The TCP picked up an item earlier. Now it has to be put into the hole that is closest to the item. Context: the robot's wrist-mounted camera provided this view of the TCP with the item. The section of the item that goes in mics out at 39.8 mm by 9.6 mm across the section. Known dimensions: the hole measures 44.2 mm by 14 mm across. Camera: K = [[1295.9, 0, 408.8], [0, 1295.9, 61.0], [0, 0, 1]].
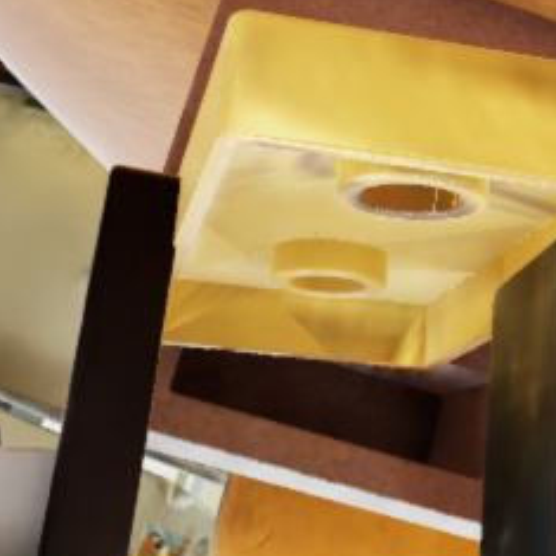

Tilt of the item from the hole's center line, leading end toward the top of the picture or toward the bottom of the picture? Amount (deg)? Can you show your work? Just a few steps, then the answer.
Leading end at [291, 320]
50 mm back along its center line: [376, 232]
If it were straight, that would be at [377, 255]
The difference has a component of 22.8 px toward the top of the picture
At about 10.05 px/mm, that's 22.8 / 10.05 = 2.3 mm
Its rear end leans asin(2.3 / 50) = 3° that way, so its leading end points toward the bottom of the picture
=> down, 3°
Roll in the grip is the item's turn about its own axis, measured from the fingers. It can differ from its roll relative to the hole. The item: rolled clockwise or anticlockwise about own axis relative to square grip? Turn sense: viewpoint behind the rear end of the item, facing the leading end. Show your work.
Across its leading end, its midline runs from [141, 304] to [434, 336]
Square in the fingers, that would run from [142, 298] to [433, 341]
So it's rolled about 2° anticlockwise
=> anticlockwise
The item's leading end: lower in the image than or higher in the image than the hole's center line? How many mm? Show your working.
Leading end at [291, 320], hole at [341, 385]
Gap along the axis ≈ 3.2 mm
Pushed straight in, it lands at [287, 323]
Its miss has a component of 59.8 px toward the top of the picture
Scale that way ≈ 7.51 px/mm
Offset = 59.8 / 7.51 = 8.0 mm
=> higher, 8.0 mm
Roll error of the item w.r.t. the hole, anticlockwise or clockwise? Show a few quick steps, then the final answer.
Across its leading end, its midline runs from [141, 304] to [434, 336]
Matched to the hole, that would run from [147, 278] to [430, 362]
So it's rolled about 10° anticlockwise
=> anticlockwise
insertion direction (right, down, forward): [-0.25, 0.31, 0.92]
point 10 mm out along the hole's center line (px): [357, 378]
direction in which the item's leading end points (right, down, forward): [-0.25, 0.36, 0.90]
